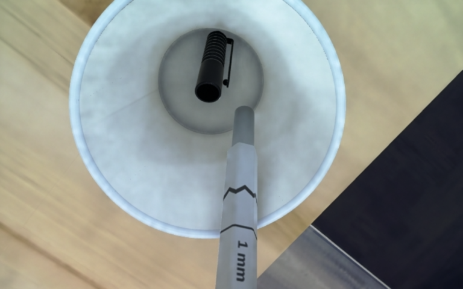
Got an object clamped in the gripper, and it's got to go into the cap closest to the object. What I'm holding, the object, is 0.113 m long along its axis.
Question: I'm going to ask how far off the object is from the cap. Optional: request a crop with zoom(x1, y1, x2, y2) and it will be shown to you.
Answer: zoom(140, 50, 290, 200)
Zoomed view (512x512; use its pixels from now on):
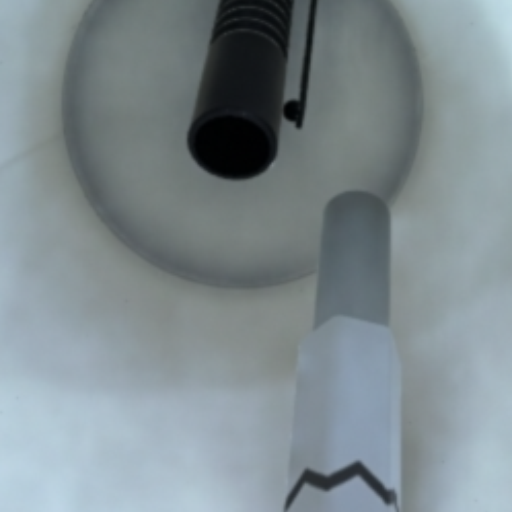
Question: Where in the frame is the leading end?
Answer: [356, 219]
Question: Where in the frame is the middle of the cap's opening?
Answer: [232, 146]
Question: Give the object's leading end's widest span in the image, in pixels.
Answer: 69 px
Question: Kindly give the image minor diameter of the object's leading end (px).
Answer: 57 px
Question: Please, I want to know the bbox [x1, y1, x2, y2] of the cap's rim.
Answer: [194, 116, 269, 175]
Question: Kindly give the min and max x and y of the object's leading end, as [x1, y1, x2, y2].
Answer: [321, 190, 391, 247]
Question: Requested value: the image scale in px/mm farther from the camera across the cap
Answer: 5.7
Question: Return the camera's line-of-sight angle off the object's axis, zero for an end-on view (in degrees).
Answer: 34°
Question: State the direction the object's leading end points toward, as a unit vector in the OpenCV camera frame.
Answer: [0.05, -0.63, 0.77]
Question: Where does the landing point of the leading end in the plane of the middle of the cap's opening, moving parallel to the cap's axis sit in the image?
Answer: [359, 160]
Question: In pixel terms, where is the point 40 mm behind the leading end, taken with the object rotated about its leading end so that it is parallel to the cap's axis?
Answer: [341, 473]
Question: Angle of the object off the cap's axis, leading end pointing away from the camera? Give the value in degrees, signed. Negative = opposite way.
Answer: 8
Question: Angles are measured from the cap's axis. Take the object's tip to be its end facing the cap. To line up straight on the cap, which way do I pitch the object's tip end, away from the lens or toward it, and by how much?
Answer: Toward the lens, 8°
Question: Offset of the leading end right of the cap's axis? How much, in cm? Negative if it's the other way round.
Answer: 1.74
